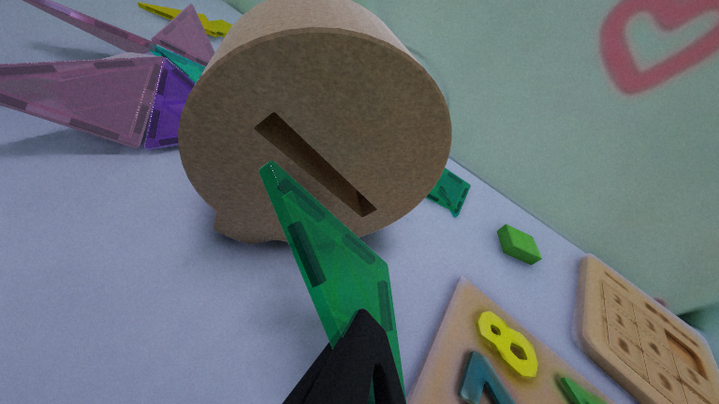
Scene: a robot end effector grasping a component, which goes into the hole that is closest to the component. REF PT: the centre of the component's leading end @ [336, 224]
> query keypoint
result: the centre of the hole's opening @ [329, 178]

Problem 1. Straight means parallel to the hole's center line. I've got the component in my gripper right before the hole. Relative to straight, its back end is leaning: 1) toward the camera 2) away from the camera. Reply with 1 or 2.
1

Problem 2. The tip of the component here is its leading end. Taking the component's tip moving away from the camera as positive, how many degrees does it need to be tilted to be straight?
-9°

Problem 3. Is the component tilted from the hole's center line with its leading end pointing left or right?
Right

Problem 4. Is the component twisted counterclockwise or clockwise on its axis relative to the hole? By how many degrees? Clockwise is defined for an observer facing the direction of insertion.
Counterclockwise, 2°

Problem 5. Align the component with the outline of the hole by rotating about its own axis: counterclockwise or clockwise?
Clockwise

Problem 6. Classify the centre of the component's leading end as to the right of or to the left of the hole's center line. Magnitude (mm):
0 mm

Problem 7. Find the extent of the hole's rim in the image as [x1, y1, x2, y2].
[253, 111, 377, 217]

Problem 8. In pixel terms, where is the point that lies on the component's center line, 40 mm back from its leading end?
[329, 331]

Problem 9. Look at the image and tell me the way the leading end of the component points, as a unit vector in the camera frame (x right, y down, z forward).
[-0.03, -0.66, 0.75]

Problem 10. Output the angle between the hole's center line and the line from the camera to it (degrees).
43°

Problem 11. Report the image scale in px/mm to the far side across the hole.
1.5

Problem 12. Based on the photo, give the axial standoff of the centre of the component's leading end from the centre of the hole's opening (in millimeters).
27 mm

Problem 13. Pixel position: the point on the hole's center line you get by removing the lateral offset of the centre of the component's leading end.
[335, 225]

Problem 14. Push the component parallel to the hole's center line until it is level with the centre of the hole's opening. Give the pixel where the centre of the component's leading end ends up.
[330, 177]
